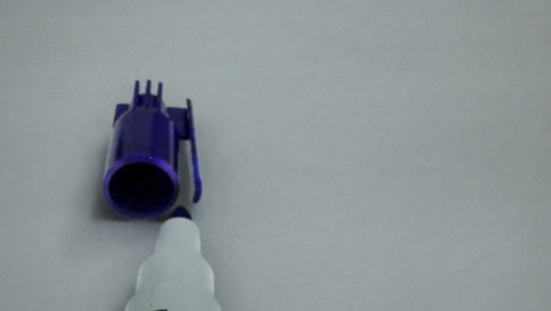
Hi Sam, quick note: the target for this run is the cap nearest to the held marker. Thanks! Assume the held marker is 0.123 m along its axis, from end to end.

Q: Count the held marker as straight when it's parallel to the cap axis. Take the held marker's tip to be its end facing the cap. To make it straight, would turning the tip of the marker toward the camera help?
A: No
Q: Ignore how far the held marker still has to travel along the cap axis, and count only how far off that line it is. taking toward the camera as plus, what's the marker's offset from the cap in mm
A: +4.1 mm
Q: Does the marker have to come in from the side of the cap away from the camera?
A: No
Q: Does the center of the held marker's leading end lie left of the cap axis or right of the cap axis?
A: right
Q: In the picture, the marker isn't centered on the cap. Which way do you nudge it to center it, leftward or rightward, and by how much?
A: Leftward, 7.8 mm
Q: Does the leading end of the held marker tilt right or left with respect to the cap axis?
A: right
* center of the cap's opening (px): (141, 189)
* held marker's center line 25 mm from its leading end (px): (174, 301)
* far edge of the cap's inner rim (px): (140, 216)
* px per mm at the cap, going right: 5.0
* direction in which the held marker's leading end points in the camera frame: [-0.09, -0.56, 0.82]
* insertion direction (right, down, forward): [-0.13, -0.52, 0.84]
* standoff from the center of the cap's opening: 12.5 mm
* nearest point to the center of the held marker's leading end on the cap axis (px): (138, 224)
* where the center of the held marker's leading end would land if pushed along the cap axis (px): (180, 173)
